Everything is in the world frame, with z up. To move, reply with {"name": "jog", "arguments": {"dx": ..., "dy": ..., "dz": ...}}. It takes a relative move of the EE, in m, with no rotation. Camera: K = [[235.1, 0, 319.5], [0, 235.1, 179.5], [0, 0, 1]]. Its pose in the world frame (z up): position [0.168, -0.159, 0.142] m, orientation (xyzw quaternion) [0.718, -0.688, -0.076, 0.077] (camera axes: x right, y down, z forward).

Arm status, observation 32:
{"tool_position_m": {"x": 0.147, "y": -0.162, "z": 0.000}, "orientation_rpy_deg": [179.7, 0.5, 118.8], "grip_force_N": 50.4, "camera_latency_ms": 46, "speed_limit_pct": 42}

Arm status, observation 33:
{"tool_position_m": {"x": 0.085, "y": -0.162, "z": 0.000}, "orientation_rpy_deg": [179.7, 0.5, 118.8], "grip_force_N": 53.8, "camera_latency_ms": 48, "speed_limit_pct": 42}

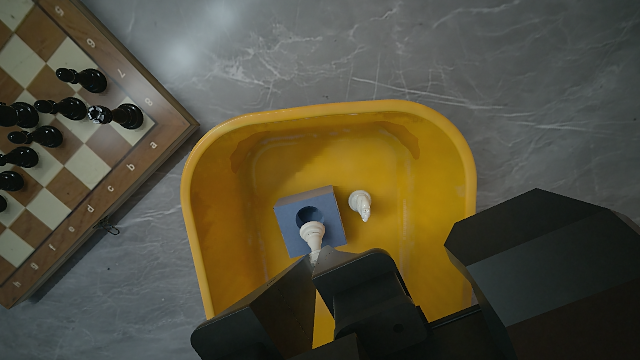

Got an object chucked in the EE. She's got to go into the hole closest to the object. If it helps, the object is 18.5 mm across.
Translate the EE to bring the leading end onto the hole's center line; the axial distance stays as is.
{"name": "jog", "arguments": {"dx": 0.006, "dy": 0.002, "dz": 0.000}}
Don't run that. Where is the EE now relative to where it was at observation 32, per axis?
{"x": -0.062, "y": 0.000, "z": 0.000}
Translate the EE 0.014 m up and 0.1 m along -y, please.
{"name": "jog", "arguments": {"dx": 0.000, "dy": -0.100, "dz": 0.014}}
